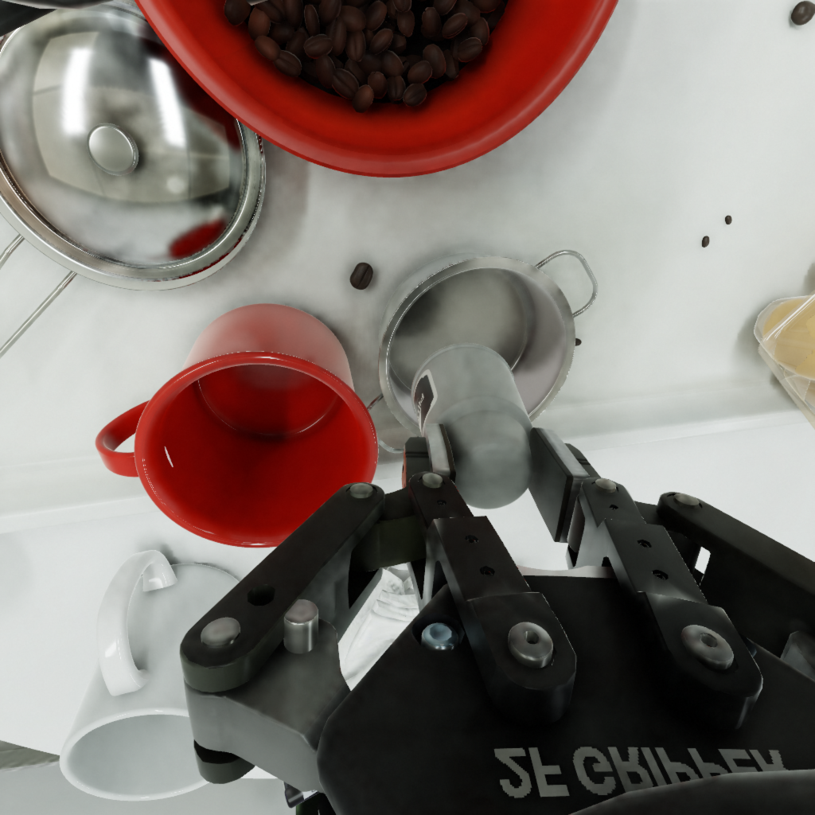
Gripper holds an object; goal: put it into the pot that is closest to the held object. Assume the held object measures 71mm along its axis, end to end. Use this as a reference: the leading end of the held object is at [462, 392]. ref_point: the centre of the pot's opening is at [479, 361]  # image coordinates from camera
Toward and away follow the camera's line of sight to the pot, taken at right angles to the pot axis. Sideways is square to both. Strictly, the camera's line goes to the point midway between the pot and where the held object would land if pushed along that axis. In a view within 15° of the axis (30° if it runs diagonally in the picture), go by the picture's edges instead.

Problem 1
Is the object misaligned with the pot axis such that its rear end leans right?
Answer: No

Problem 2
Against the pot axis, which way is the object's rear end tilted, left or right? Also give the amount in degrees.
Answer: 5° left

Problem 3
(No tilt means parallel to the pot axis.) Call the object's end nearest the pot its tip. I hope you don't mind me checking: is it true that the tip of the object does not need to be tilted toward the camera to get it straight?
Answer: No

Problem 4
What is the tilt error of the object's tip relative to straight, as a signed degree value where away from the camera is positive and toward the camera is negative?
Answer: +9°

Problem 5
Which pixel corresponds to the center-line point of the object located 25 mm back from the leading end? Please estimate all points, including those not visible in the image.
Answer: [470, 416]

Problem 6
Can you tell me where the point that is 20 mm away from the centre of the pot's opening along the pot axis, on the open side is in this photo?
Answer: [493, 379]

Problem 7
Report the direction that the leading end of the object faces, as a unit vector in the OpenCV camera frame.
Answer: [-0.03, -0.42, 0.91]

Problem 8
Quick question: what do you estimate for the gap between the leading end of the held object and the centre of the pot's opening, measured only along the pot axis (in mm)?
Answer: 17.0

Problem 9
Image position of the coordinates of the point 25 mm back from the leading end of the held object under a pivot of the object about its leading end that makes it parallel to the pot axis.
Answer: [480, 419]

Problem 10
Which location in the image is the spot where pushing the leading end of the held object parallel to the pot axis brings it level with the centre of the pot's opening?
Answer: [452, 376]
